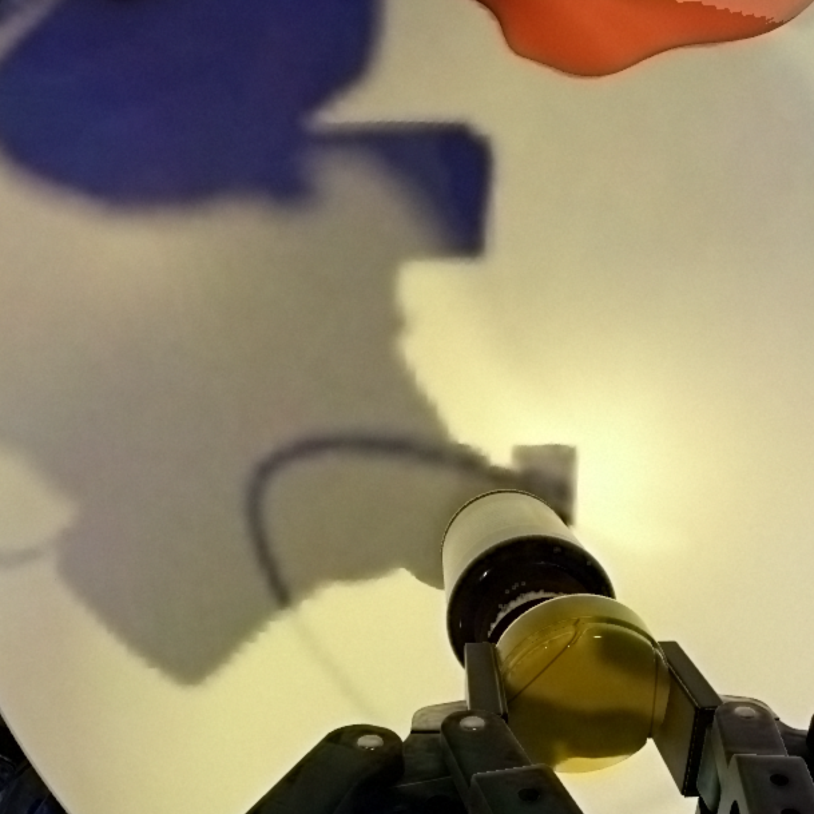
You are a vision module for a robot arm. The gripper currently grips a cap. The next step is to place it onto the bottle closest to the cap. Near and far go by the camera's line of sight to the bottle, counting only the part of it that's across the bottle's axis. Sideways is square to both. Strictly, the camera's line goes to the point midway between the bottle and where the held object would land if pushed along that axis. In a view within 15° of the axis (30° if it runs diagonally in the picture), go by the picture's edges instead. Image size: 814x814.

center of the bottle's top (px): (549, 659)
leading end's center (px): (574, 668)
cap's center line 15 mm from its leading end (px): (586, 706)
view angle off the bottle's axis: 26°
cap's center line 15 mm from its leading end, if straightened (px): (586, 697)
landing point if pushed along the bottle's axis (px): (566, 650)
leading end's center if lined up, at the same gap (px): (556, 677)

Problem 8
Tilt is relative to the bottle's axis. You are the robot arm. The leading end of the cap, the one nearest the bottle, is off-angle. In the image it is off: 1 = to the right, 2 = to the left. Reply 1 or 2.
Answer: 1

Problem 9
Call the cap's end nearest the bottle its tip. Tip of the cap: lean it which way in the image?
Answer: Left

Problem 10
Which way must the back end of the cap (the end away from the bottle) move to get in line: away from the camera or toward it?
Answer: Toward it

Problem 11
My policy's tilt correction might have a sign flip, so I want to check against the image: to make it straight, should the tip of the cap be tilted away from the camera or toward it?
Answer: The tip should be tilted away from the camera.
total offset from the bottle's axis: 4.8 mm
